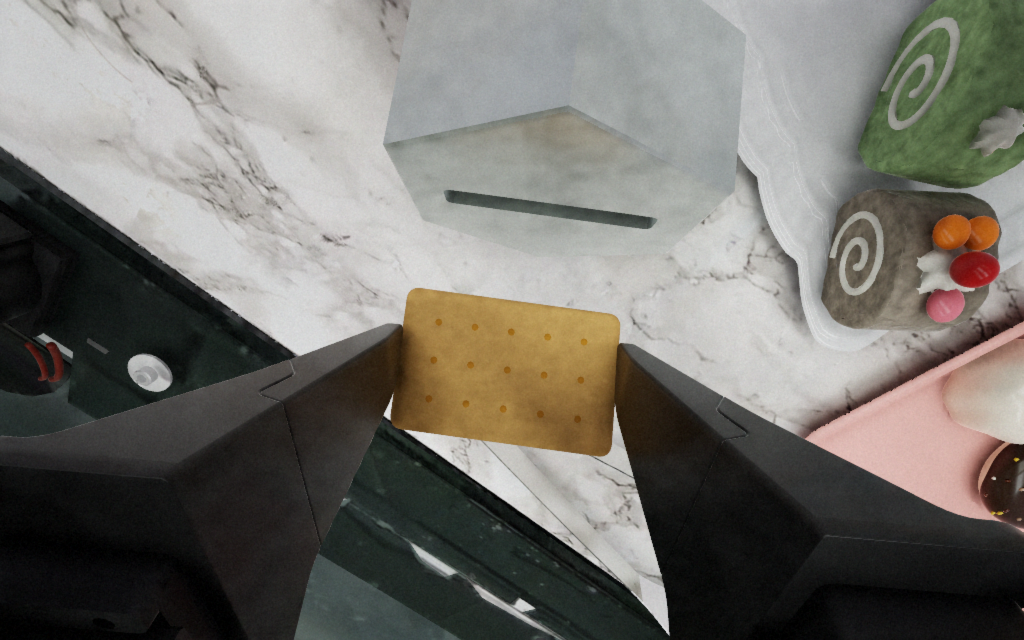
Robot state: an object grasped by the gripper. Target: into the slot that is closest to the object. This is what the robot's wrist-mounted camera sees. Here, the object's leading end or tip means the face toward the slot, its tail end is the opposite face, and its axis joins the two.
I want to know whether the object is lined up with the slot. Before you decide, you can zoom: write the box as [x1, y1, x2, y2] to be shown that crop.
[290, 110, 700, 520]
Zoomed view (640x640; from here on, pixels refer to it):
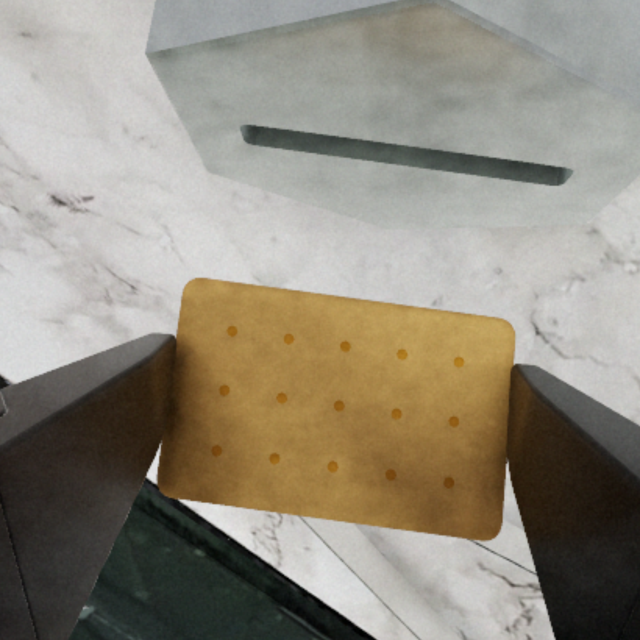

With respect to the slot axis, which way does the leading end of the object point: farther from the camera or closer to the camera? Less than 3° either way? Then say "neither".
neither

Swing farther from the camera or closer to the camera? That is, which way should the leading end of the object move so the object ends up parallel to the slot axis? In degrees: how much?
1° farther

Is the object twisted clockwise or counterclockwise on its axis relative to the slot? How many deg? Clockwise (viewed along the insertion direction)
1° clockwise
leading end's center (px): (350,299)
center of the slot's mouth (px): (404,155)
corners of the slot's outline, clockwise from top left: (237,122), (576,168), (561,187), (244,144)
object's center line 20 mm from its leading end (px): (334,413)
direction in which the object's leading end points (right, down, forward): [0.13, -0.98, 0.13]

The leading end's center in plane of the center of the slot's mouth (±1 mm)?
no
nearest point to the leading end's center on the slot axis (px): (383,303)
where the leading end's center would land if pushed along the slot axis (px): (372,152)
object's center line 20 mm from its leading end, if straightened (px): (333,413)
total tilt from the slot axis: 1°
